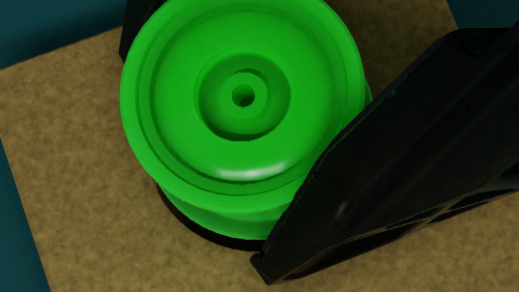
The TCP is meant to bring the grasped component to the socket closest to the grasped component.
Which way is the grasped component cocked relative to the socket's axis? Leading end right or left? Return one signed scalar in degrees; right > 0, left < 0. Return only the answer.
+4

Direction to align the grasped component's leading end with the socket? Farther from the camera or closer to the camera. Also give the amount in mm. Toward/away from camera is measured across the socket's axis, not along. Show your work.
Leading end at [259, 125], socket at [261, 140]
Gap along the axis ≈ 7.5 mm
Pushed straight in, it lands at [262, 143]
Its miss has a component of 2.9 px closer to the camera
Scale that way ≈ 6.29 px/mm
Offset = 2.9 / 6.29 = 0.5 mm
Final answer: Farther, 0.5 mm

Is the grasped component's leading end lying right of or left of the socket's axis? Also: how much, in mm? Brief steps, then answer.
Leading end at [259, 125], socket at [261, 140]
Gap along the axis ≈ 7.5 mm
Pushed straight in, it lands at [262, 143]
Its miss has a component of 0.5 px right
Scale that way ≈ 6.72 px/mm
Offset = 0.5 / 6.72 = 0.1 mm
Final answer: Right, 0.1 mm

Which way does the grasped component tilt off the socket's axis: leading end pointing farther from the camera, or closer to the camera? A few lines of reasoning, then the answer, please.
If it were straight, the grasped component would be seen about 21° from end-on
It's seen about 15° from end-on
Its top leans 21 - 15 = 6° closer to the camera, so its leading end points farther from the camera
Final answer: Farther

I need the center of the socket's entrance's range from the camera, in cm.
32.9 cm

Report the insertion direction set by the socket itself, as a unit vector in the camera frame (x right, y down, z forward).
[0.11, 0.37, 0.92]

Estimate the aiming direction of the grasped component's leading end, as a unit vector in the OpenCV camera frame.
[0.16, 0.25, 0.95]

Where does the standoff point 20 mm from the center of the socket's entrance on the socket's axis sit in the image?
[251, 91]

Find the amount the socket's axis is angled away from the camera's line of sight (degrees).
21°
